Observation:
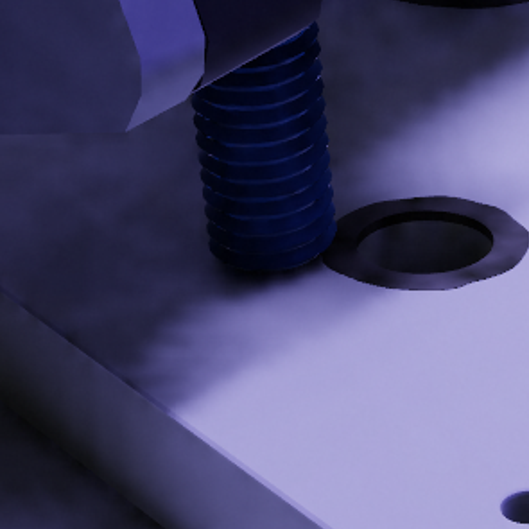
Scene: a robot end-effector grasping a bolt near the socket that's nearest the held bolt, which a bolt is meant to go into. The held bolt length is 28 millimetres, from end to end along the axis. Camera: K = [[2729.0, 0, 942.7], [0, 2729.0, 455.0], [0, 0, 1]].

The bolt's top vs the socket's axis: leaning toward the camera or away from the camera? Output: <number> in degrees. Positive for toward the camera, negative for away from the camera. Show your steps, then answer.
If it were straight, the bolt would be seen about 62° from end-on
It's seen about 59° from end-on
Its top leans 62 - 59 = 3° toward the camera, so its lower end points away from the camera
=> 3
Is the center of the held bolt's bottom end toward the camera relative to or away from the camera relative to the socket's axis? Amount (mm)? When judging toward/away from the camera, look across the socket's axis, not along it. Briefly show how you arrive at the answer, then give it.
Lower end at [273, 241], socket at [425, 241]
Gap along the axis ≈ 0.6 mm
Pushed straight in, it lands at [274, 250]
Its miss has a component of 3.1 px toward the camera
Scale that way ≈ 7.25 px/mm
Offset = 3.1 / 7.25 = 0.4 mm
=> 0.4 mm toward
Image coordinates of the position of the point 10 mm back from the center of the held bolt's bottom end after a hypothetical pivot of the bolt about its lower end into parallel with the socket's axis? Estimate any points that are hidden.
[263, 98]
